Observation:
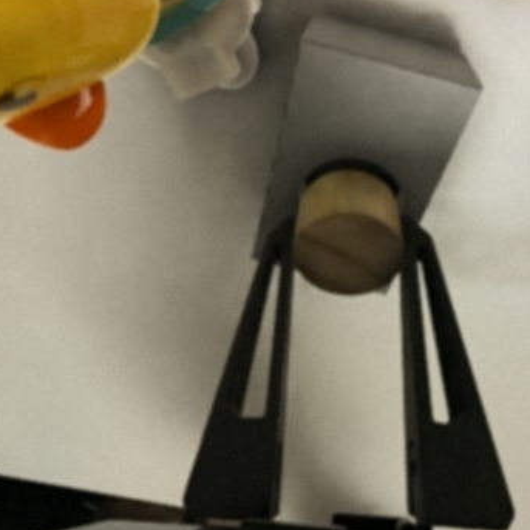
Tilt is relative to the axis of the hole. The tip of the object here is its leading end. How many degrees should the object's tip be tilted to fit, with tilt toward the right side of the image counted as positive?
3°
